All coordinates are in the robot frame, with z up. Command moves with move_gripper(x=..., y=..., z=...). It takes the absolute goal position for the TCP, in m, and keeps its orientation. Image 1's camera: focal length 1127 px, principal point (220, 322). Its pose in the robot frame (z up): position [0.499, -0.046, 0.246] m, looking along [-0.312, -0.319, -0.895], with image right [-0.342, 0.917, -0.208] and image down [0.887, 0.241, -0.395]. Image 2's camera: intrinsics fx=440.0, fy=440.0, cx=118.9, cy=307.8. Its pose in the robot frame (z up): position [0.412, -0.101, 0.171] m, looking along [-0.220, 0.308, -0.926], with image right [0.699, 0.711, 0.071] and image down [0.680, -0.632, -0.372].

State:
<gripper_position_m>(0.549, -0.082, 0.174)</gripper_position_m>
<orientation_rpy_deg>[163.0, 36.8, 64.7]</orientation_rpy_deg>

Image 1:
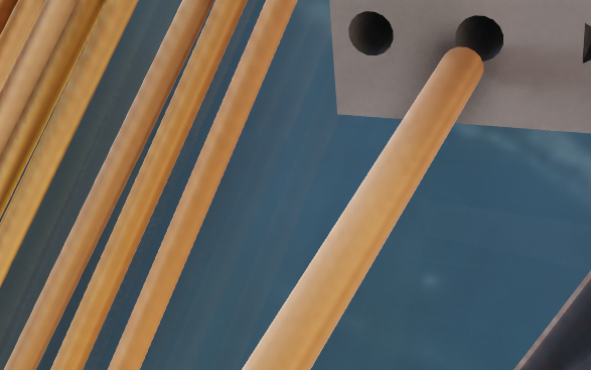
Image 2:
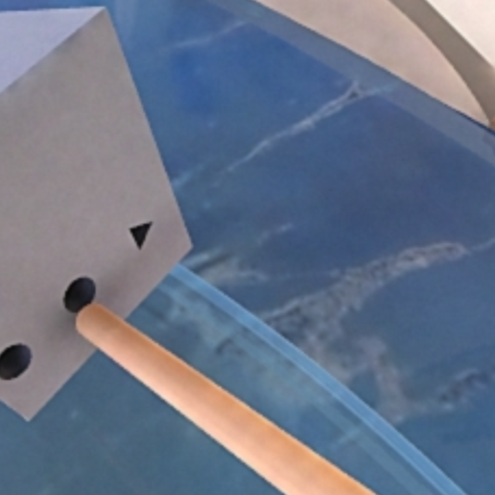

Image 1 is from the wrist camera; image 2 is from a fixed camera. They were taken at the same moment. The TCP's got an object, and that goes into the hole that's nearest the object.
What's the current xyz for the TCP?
(0.549, -0.082, 0.174)
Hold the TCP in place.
move_gripper(x=0.549, y=-0.082, z=0.174)
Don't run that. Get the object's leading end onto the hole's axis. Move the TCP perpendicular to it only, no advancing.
move_gripper(x=0.547, y=-0.080, z=0.177)
